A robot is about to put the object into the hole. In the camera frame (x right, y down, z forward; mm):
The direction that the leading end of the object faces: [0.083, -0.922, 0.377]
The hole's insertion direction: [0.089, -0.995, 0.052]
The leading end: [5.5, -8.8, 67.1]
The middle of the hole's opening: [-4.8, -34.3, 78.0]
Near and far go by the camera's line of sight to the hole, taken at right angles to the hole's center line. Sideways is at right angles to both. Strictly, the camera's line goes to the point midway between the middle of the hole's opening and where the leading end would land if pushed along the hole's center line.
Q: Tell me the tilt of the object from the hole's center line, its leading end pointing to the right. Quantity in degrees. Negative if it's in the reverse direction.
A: +0.4
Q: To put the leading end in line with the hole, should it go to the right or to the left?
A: left
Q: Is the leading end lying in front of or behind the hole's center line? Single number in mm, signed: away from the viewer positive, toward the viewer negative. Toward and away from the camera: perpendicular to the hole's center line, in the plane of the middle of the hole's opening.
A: -9.9
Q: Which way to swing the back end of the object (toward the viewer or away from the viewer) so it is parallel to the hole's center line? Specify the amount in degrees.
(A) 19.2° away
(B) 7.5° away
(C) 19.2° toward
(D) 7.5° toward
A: A
